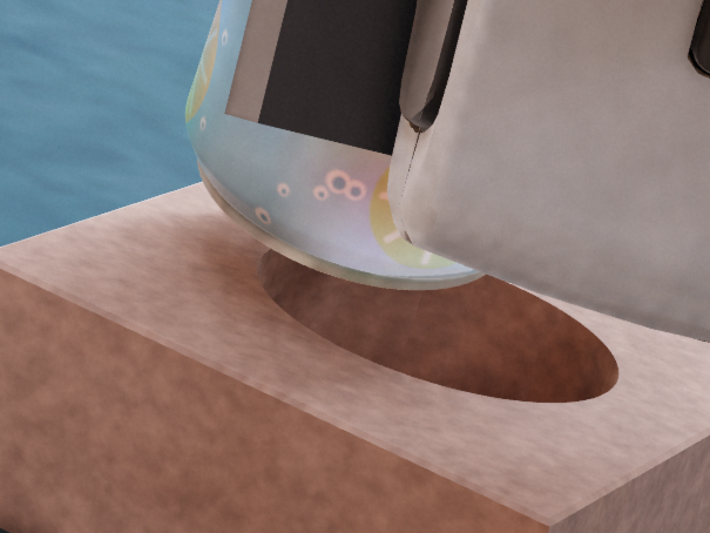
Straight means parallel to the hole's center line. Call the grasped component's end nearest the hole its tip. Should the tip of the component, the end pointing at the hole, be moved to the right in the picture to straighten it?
Yes
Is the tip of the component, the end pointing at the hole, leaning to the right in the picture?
No
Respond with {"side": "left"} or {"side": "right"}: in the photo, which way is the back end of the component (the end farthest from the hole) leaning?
{"side": "right"}
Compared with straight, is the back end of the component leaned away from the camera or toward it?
Toward the camera
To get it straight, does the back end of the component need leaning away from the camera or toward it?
Away from the camera
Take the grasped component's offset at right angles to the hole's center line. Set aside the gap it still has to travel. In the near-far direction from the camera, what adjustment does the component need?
Move it farther from the camera.
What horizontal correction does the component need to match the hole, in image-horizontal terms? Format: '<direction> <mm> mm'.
right 17.8 mm
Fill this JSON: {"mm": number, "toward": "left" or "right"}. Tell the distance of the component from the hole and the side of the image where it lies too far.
{"mm": 17.8, "toward": "left"}
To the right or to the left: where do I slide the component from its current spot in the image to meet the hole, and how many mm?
To the right, 17.8 mm
